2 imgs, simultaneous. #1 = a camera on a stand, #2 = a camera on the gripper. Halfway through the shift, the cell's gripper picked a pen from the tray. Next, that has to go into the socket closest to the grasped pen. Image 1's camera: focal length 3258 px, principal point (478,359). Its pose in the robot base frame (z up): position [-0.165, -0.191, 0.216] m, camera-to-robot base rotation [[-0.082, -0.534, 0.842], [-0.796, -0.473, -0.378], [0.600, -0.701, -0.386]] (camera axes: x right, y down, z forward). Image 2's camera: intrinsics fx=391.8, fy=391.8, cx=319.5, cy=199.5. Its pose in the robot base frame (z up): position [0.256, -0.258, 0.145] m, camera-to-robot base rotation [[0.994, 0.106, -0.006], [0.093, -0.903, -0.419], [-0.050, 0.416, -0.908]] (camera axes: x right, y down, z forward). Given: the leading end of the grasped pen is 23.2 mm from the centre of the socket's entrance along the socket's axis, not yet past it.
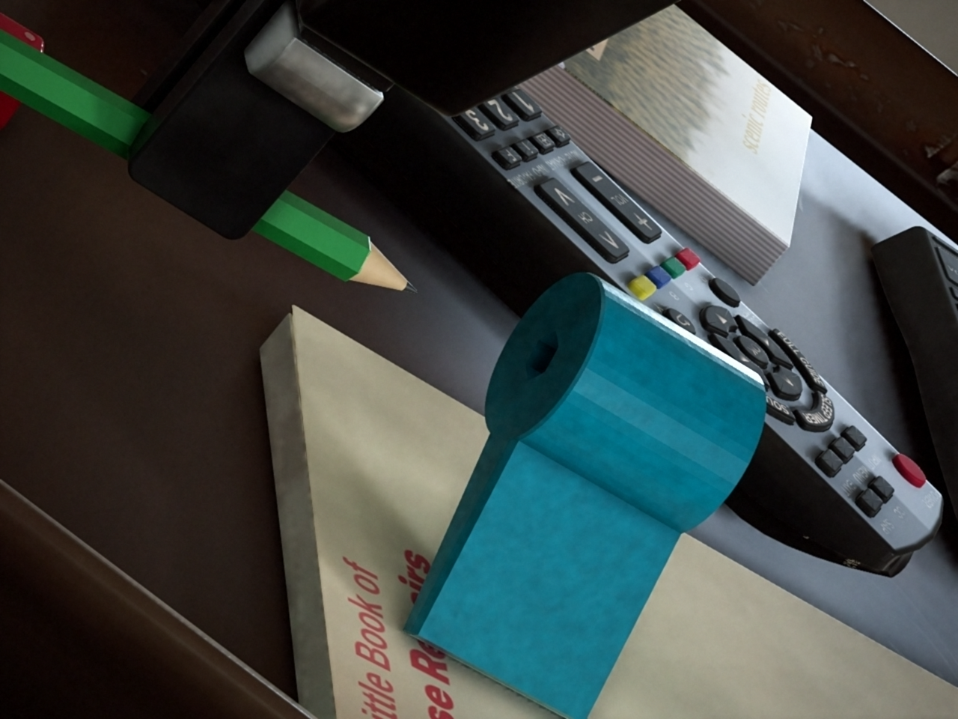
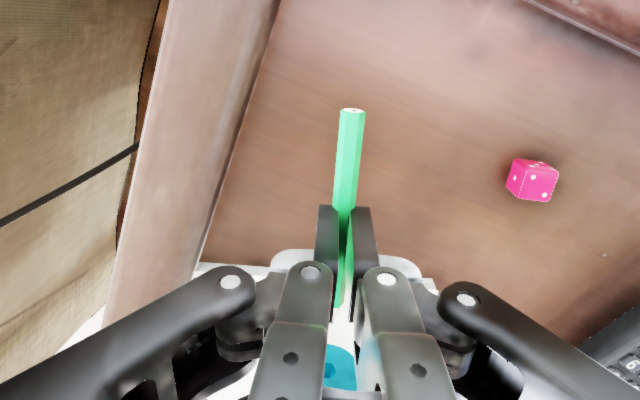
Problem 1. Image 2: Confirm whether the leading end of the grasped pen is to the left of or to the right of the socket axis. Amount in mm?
Right, 0.1 mm
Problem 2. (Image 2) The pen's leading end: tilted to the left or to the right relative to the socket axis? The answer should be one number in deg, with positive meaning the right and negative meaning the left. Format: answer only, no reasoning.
0
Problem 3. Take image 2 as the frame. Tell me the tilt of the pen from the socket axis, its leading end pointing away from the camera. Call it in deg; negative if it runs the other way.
-1
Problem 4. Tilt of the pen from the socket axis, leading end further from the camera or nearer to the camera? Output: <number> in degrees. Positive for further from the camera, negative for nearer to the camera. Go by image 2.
-1
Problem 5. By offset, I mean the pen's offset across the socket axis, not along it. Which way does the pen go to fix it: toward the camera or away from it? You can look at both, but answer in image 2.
Toward the camera, 1.7 mm.
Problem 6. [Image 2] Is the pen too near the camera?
No
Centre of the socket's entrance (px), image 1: (542,355)
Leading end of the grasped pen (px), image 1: (417,292)
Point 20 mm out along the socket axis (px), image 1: (440,295)
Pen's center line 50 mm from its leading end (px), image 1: (144,139)
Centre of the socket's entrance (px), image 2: (326,370)
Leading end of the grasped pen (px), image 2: (331,325)
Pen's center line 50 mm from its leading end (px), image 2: (342,212)
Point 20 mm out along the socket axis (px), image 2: (330,334)
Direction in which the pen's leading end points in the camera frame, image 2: [-0.07, 0.91, 0.40]
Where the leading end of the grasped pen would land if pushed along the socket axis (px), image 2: (326,367)
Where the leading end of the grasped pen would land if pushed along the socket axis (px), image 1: (535,362)
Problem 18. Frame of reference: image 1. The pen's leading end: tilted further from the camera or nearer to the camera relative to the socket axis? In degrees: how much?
0°
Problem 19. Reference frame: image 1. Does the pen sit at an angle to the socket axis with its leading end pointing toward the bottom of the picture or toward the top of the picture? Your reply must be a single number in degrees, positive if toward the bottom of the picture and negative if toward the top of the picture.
-1
